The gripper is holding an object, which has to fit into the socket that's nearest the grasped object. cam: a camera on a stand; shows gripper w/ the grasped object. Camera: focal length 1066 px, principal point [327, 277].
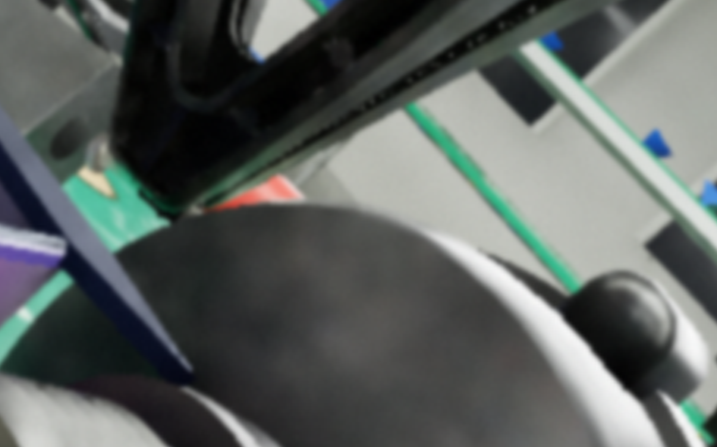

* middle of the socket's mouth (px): [70, 138]
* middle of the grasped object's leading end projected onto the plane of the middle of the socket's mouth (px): [73, 128]
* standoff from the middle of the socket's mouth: 3.8 mm
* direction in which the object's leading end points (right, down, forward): [-0.80, -0.57, 0.19]
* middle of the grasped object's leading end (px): [94, 145]
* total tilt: 4°
